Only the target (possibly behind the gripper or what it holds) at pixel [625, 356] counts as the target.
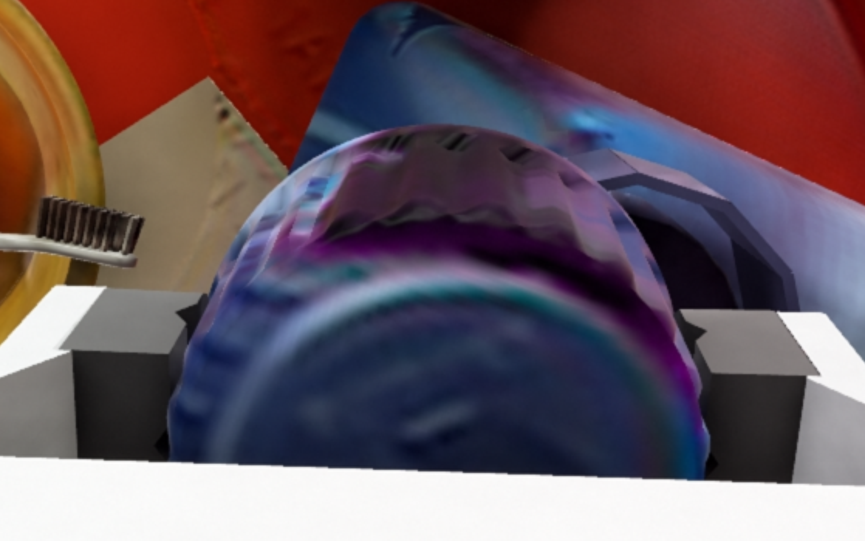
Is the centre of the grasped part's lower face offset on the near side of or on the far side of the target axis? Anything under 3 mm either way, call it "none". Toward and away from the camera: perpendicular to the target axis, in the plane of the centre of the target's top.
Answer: Near side

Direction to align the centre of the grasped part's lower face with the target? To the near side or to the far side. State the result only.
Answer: Far side

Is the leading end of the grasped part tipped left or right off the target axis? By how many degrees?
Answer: Right, 2°

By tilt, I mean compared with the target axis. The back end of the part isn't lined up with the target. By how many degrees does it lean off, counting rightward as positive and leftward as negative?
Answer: -2°

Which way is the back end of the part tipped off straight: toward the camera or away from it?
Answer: The back end is tipped away from the camera.

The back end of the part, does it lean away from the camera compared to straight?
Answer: Yes
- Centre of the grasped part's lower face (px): (439, 350)
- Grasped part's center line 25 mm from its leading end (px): (438, 467)
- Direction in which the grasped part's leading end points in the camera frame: [-0.01, -0.24, 0.97]

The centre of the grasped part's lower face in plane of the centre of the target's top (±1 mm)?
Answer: No
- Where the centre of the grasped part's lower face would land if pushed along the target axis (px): (439, 323)
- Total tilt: 6°
